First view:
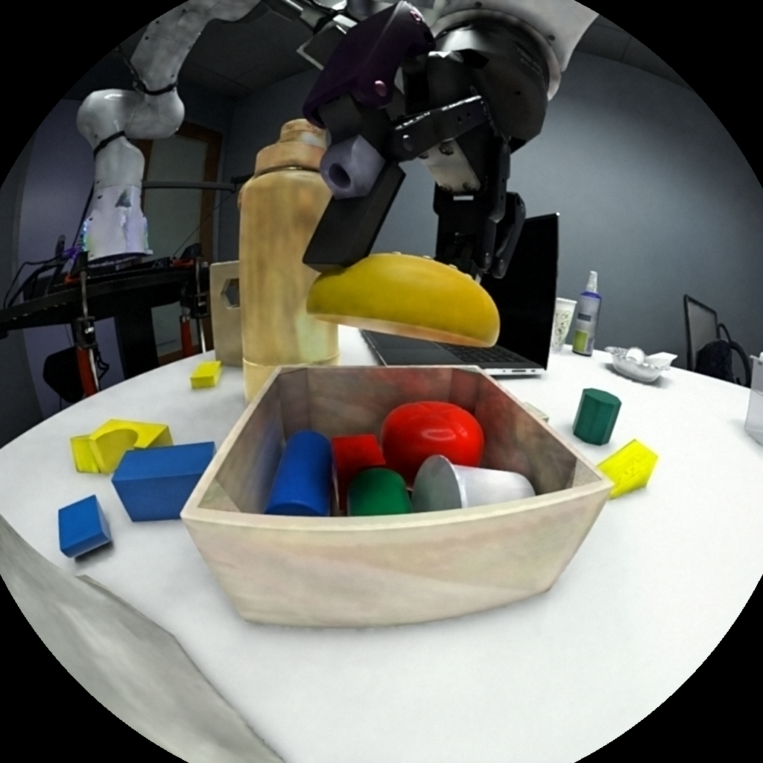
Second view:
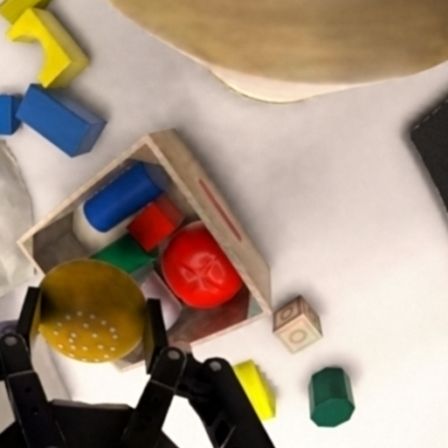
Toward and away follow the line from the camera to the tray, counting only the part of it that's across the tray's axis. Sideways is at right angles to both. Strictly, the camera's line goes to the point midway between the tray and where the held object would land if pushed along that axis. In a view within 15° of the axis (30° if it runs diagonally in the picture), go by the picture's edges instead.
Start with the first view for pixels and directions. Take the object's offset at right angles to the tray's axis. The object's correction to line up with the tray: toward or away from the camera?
Away

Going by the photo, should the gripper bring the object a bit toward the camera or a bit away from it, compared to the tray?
A bit away from the camera, 13.0 mm.

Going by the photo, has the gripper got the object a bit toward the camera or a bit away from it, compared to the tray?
A bit toward the camera, 13.0 mm.

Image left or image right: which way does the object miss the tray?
Image left

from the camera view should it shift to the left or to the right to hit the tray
to the right

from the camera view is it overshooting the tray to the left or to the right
to the left

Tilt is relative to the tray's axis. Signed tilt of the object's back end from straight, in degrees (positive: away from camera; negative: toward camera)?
+14°

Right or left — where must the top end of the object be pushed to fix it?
It must be pushed to the left.

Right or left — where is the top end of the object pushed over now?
It is pushed over to the right.

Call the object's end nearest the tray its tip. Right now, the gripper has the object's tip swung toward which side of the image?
Left
